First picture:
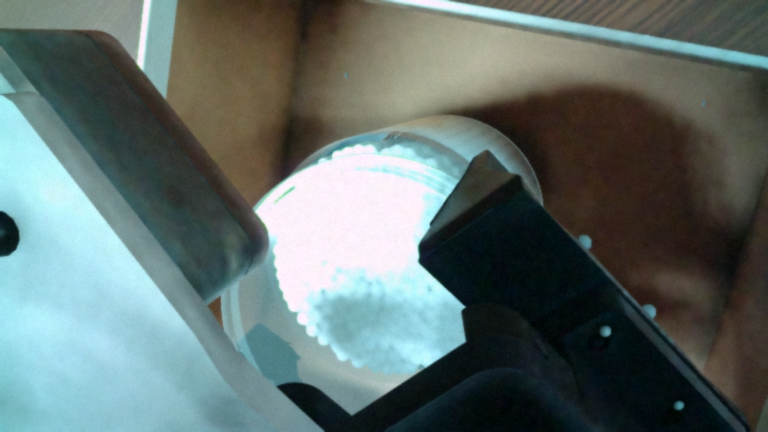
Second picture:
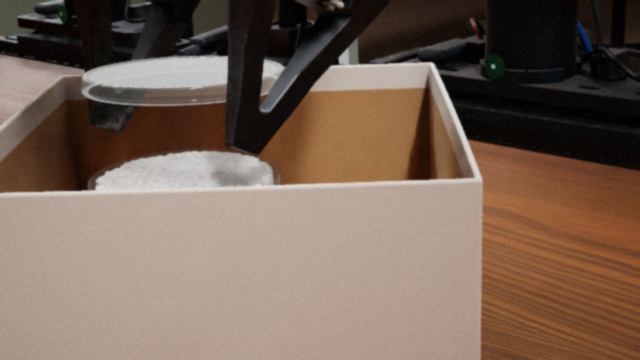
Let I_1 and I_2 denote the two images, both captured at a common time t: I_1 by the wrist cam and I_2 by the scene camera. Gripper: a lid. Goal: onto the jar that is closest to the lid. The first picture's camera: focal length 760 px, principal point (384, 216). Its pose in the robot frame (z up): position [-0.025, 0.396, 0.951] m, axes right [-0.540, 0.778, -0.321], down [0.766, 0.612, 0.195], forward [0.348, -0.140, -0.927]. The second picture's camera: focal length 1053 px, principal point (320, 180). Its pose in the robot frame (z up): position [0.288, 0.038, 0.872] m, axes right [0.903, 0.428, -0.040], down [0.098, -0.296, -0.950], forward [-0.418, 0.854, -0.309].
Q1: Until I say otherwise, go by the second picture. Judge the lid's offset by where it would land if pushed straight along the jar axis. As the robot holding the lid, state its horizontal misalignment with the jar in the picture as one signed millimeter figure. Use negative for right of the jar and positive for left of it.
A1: -3.3 mm
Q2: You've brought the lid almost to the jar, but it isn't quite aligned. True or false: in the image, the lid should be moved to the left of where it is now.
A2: True
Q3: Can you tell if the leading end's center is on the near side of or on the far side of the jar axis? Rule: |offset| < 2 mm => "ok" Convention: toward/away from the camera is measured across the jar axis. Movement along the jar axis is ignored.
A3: Far side
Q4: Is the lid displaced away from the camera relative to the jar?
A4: Yes
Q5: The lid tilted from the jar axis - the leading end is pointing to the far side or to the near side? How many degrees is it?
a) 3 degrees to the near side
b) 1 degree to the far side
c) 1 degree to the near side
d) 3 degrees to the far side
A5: a
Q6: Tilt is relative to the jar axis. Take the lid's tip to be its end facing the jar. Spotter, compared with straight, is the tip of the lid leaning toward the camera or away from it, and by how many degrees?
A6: Toward the camera, 3°
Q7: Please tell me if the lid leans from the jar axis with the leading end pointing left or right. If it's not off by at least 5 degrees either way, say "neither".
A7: neither
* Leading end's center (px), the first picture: (376, 313)
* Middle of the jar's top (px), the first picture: (380, 262)
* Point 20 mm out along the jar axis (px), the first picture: (356, 281)
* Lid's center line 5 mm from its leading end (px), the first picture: (370, 320)
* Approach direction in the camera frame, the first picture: [0.32, -0.20, 0.93]
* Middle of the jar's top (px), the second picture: (184, 175)
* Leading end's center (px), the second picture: (185, 86)
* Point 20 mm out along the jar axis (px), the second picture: (180, 126)
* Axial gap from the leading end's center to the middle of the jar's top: 33.6 mm
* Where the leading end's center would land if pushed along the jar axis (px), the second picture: (191, 167)
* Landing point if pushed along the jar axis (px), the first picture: (414, 277)
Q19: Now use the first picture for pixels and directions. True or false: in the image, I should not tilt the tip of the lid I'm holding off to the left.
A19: True
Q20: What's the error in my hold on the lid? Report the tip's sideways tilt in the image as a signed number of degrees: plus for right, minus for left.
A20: -3°
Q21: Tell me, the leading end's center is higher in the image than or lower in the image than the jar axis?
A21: Lower
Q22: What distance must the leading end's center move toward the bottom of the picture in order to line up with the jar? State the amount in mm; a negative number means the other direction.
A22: -3.5
